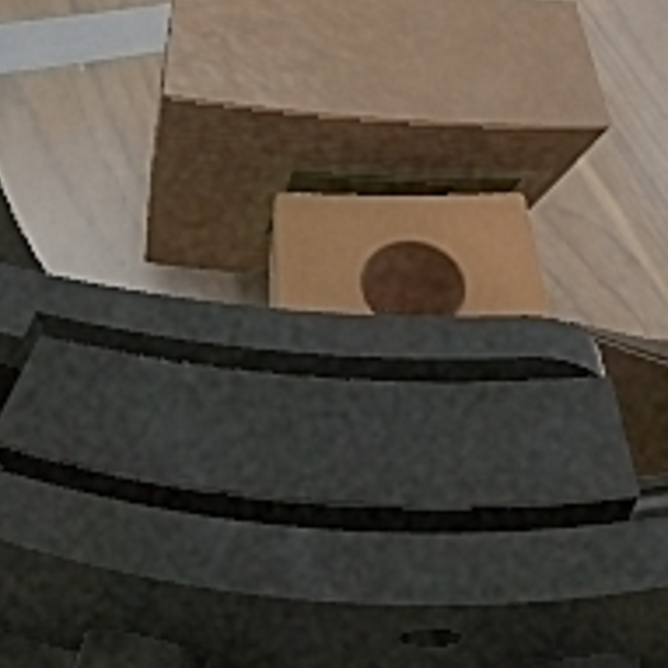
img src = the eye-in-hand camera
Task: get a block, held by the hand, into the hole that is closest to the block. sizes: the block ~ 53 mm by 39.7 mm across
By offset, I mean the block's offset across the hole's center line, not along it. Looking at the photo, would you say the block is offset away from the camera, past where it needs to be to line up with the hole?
No

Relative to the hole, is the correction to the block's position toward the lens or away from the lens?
Away from the lens

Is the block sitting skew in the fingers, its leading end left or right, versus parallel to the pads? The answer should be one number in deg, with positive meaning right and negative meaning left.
-7

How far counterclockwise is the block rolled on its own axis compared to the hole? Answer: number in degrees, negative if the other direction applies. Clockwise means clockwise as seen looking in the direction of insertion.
7

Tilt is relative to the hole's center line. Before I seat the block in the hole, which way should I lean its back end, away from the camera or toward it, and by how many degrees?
Away from the camera, by 6 degrees.

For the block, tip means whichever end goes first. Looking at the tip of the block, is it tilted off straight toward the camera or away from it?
Away

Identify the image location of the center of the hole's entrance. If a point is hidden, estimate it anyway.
(387, 211)

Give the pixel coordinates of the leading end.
(389, 235)

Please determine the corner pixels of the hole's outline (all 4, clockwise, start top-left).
(293, 170), (522, 179), (463, 241), (264, 234)

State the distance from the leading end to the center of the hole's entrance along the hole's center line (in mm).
10.9 mm

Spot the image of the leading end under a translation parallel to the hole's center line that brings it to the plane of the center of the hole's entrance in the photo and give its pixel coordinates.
(385, 194)
